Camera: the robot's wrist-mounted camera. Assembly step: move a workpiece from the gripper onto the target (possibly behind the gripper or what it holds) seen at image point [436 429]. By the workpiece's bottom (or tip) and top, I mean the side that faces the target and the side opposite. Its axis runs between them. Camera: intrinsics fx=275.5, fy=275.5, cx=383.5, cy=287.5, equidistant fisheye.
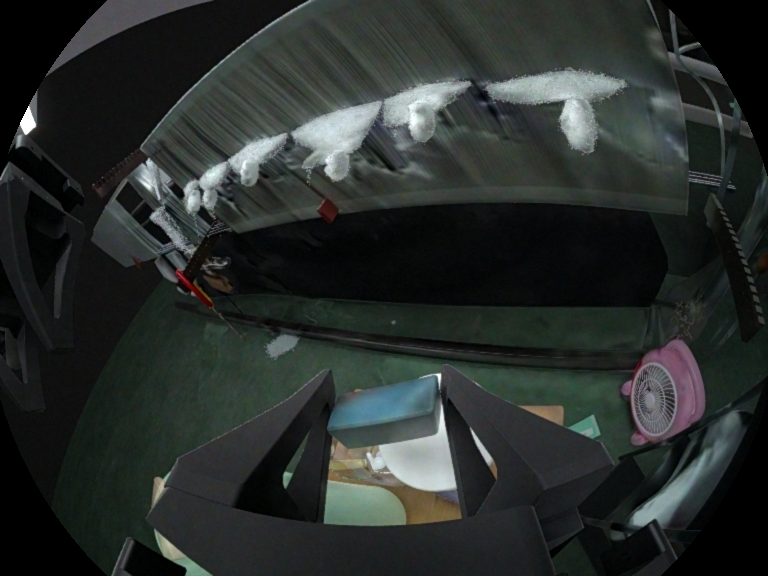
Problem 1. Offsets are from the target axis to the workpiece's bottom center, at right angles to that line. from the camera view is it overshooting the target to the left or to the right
to the left
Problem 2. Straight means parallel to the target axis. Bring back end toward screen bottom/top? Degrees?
Toward screen bottom, 7°
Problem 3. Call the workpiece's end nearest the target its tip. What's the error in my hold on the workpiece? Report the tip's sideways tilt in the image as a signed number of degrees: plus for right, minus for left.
-6°
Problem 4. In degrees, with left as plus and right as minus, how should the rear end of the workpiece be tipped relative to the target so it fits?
+6°
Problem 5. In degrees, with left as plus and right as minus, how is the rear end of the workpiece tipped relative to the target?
-6°
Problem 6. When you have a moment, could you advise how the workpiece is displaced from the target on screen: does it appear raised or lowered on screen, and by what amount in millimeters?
Lowered, 4.1 mm
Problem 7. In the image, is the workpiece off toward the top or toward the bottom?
Bottom
